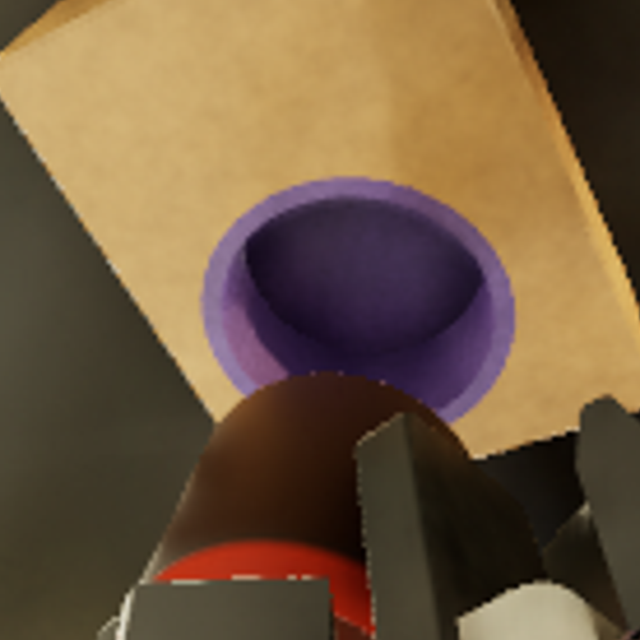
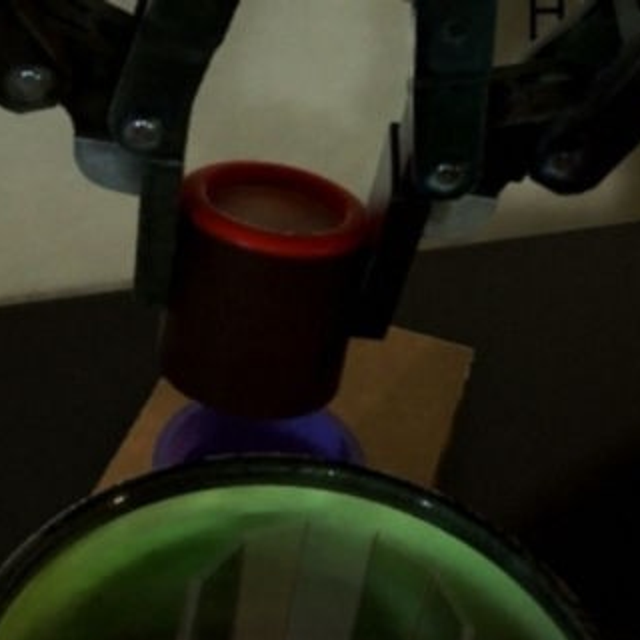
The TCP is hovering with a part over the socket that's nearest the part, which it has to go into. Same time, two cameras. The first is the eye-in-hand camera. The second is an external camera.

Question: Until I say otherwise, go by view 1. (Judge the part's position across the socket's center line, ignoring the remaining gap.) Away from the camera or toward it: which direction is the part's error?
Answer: Away from the camera.

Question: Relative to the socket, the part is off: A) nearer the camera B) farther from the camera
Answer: B

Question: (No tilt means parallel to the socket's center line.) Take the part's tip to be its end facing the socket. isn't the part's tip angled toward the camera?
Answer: no

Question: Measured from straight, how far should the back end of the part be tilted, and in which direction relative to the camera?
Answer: 10°, away from the camera

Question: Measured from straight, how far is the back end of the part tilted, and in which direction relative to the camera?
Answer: 10°, toward the camera

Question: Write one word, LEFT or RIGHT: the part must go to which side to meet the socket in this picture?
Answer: LEFT

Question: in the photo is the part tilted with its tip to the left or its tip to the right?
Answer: right

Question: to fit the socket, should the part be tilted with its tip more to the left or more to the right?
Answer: left

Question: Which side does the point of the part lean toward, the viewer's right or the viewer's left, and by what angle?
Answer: The viewer's right, 5°
